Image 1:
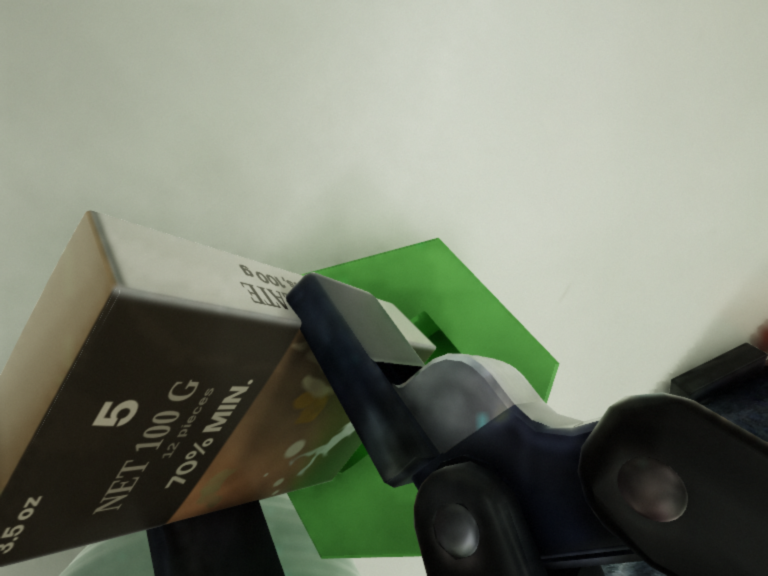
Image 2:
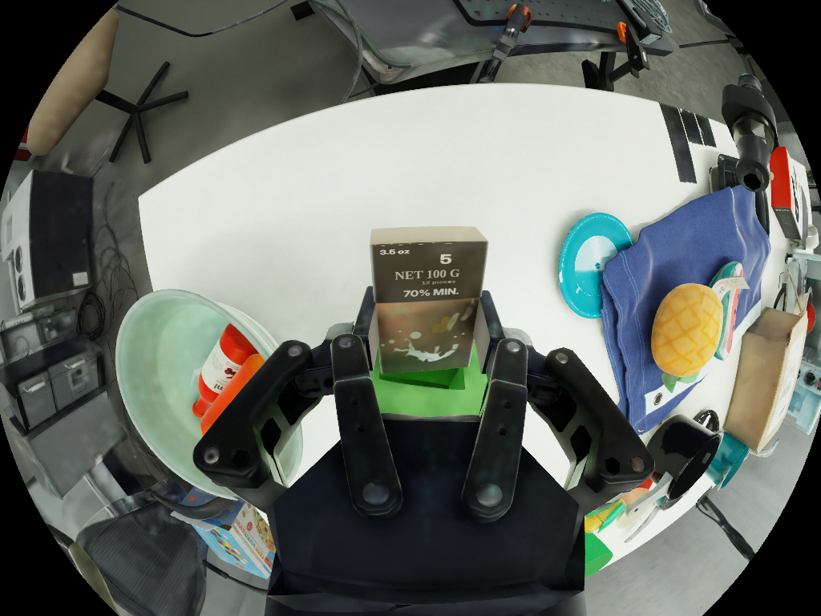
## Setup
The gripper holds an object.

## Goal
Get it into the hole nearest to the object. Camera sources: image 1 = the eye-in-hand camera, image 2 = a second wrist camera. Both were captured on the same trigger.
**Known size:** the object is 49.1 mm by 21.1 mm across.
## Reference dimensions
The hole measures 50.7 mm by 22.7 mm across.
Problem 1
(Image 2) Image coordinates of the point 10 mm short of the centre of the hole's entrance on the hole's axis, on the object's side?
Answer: [427, 360]
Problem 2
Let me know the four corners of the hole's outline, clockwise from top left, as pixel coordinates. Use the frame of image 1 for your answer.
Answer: [301, 413], [421, 307], [472, 366], [340, 477]
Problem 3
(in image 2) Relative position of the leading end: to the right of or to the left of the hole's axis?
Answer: Left
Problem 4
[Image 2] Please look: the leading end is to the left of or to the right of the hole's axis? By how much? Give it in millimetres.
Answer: Left, 2.4 mm
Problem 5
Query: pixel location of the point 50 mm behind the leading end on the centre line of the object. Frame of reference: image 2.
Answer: [426, 281]
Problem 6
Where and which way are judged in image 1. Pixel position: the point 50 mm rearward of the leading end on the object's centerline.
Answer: [191, 390]
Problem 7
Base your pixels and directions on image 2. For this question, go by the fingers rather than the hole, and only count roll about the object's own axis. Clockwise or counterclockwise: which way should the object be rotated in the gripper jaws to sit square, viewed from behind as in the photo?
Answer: Clockwise
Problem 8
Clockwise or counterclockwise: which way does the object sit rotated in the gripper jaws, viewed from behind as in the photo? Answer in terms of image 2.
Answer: Counterclockwise
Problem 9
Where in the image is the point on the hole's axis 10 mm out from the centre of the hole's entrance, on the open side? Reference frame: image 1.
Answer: [368, 391]
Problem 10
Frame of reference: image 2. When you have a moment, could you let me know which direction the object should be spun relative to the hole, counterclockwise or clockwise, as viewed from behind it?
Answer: Clockwise
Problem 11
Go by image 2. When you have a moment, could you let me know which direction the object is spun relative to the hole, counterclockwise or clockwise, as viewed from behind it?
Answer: Counterclockwise
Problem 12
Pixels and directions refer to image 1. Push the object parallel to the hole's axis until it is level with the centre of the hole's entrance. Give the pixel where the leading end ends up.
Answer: [373, 390]
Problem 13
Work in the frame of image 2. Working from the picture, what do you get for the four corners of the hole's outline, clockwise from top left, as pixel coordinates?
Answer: [382, 348], [462, 360], [465, 391], [378, 380]
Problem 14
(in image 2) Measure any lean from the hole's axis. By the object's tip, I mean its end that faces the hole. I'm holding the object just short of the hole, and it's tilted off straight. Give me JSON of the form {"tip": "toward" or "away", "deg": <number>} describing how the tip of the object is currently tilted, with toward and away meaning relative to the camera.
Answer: {"tip": "toward", "deg": 5}
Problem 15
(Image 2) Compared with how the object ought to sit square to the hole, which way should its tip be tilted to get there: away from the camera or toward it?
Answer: Away from the camera
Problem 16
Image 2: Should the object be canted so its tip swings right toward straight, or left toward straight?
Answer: Left
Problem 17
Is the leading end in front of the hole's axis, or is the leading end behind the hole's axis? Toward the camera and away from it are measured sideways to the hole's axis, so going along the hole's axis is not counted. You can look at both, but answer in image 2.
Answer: Behind
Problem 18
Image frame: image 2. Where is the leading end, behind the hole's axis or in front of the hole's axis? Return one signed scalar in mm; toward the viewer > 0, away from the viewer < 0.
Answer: -1.1
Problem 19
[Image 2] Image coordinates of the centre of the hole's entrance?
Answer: [423, 369]
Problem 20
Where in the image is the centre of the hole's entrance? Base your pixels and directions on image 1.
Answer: [381, 391]
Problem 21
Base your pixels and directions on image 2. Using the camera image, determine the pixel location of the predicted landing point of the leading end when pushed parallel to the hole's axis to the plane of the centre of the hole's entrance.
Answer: [420, 367]
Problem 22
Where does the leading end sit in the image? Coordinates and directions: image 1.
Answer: [361, 390]
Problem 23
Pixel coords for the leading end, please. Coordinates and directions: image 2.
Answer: [423, 358]
